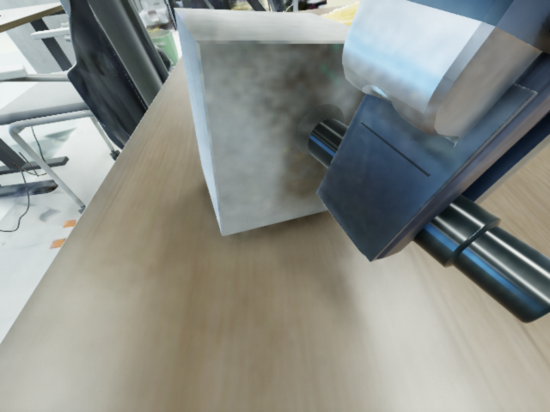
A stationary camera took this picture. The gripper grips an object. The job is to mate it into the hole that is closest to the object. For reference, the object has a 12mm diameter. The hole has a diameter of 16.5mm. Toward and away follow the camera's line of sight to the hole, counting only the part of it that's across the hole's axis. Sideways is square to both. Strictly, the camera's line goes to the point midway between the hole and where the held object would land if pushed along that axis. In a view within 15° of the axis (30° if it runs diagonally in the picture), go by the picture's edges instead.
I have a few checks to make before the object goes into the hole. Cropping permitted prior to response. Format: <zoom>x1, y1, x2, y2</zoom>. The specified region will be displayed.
<zoom>280, 90, 380, 190</zoom>
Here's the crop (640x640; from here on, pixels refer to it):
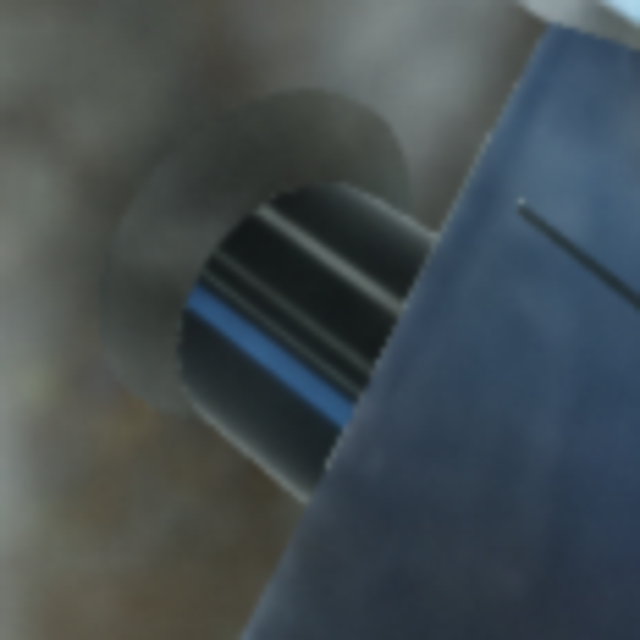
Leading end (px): (283, 309)
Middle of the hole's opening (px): (257, 265)
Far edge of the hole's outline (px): (342, 350)
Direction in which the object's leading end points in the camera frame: [-0.45, -0.61, 0.66]
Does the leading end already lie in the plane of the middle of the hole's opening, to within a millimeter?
No
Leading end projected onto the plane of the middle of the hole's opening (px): (247, 273)
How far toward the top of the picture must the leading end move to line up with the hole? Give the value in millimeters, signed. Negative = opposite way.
0.6
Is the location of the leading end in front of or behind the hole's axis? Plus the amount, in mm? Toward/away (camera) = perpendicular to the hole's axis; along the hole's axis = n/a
0.1 mm in front
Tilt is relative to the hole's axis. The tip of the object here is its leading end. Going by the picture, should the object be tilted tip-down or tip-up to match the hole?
tip-up
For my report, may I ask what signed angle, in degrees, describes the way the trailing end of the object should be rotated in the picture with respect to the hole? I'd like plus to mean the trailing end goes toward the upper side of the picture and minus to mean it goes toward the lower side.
-6.2°
